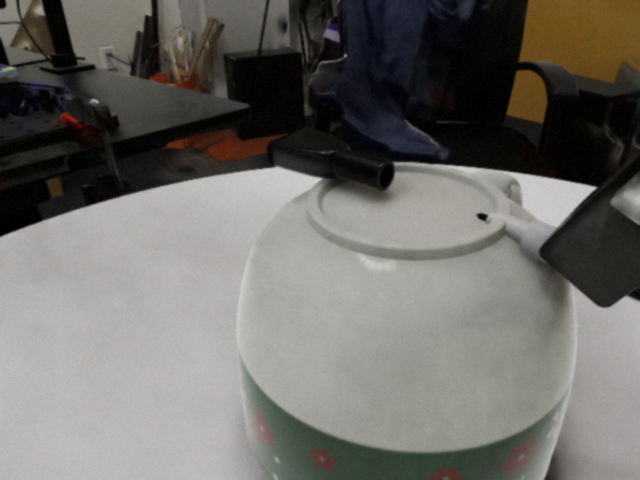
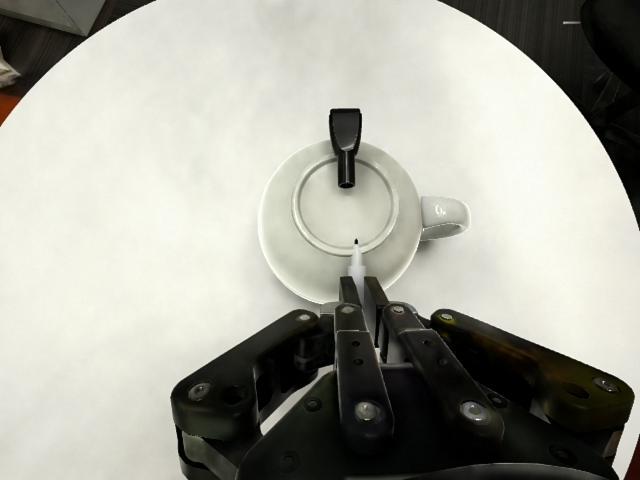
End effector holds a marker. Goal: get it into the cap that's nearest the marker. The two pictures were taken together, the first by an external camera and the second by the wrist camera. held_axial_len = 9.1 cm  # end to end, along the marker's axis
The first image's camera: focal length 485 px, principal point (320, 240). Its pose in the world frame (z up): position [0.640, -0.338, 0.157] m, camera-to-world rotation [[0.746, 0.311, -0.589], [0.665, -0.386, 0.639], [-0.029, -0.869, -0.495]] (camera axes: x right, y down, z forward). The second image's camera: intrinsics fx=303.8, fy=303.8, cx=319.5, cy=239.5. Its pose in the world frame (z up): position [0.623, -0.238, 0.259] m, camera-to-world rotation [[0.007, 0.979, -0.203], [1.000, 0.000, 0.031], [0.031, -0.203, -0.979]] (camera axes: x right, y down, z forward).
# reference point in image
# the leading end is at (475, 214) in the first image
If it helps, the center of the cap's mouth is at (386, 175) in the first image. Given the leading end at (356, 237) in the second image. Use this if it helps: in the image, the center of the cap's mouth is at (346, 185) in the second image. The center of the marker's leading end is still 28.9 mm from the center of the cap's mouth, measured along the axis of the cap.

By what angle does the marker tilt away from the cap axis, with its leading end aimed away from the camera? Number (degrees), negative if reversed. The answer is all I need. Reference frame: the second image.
-6
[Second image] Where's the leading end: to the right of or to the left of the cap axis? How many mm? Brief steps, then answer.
Leading end at (356, 237), cap at (346, 185)
Gap along the axis ≈ 28.9 mm
Pushed straight in, it lands at (354, 189)
Its miss has a component of 8.0 px to the right
Scale that way ≈ 1.73 px/mm
Offset = 8.0 / 1.73 = 4.6 mm
Answer: right, 4.6 mm
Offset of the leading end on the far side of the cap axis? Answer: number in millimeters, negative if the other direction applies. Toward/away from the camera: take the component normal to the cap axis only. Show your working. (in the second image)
The second image: leading end at (356, 237), cap at (346, 185)
The first image: leading end at (475, 214), cap at (386, 175)
Let g be the gap along the axis, d the offset away from the second image's camera, and s the offset to the right in the second image
s ≈ 4.6 mm
In the second image it looks 29.6 mm out along the axis: 0.93 g + 0.36 d - 0.01 s = 29.6
In the first image it looks 3.5 mm across the axis (down is positive): 0.83 d - 0.56 s = 3.5
Solving: g = 29.0 mm, d = 7.3 mm
Answer: 7.3
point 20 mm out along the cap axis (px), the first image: (442, 192)
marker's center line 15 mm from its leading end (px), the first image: (524, 234)
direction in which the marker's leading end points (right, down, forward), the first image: [-0.75, -0.40, 0.53]
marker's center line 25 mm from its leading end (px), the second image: (356, 281)
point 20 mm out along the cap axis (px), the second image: (347, 219)
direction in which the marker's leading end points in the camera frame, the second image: [0.00, -1.00, 0.10]
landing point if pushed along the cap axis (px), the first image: (395, 189)
